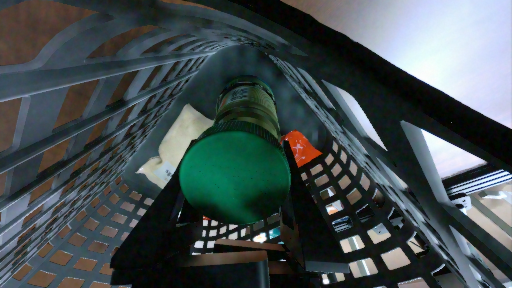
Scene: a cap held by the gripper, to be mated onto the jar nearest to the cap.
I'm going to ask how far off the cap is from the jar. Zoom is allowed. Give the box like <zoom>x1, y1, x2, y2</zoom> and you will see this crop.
<zoom>160, 40, 330, 210</zoom>
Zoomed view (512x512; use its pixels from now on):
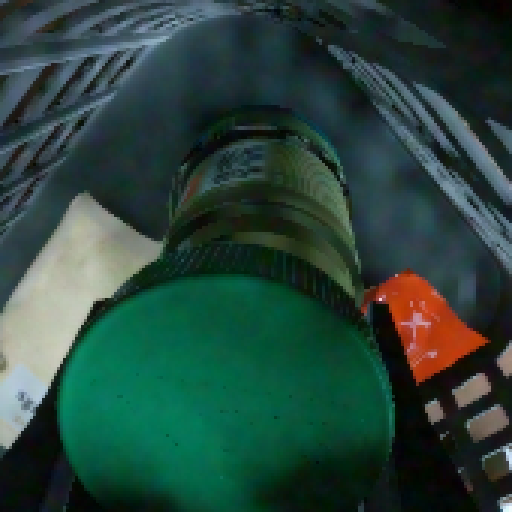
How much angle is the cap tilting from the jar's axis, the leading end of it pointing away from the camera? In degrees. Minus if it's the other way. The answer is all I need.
16
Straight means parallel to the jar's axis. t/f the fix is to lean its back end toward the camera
false
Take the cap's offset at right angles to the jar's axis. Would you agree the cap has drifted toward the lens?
Yes
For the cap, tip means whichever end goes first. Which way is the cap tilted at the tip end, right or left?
Right
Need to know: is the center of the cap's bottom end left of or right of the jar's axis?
left
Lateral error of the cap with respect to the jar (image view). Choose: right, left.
Left
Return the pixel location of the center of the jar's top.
(256, 322)
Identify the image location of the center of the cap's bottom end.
(236, 383)
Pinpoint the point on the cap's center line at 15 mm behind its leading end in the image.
(228, 420)
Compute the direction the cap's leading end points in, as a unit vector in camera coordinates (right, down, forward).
[0.00, -0.37, 0.93]
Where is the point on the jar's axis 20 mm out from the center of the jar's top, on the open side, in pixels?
(252, 370)
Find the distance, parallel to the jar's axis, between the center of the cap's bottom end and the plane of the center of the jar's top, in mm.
32 mm
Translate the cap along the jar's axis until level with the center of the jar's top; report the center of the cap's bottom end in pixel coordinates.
(246, 301)
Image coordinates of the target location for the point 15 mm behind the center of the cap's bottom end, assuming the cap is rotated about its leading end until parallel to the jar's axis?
(229, 435)
